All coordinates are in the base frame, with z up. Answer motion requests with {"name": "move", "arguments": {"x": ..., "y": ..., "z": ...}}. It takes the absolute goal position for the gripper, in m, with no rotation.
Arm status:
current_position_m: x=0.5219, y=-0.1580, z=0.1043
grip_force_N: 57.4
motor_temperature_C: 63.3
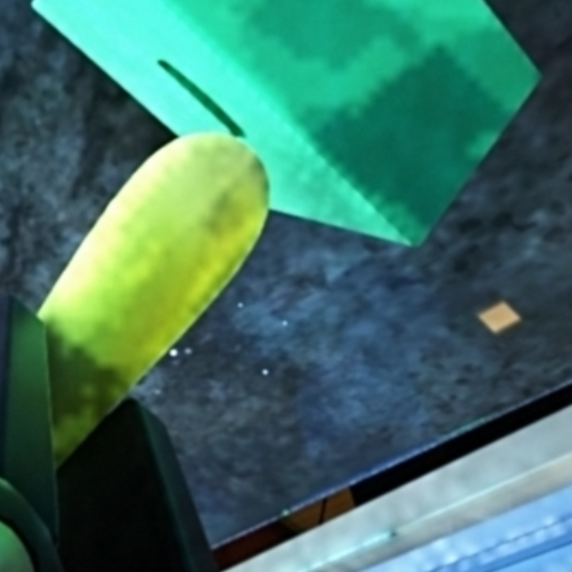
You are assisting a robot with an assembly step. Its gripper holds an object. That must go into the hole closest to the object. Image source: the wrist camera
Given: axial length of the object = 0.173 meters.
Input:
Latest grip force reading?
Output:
57.4 N
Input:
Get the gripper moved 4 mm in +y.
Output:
{"name": "move", "arguments": {"x": 0.5219, "y": -0.1540, "z": 0.1043}}
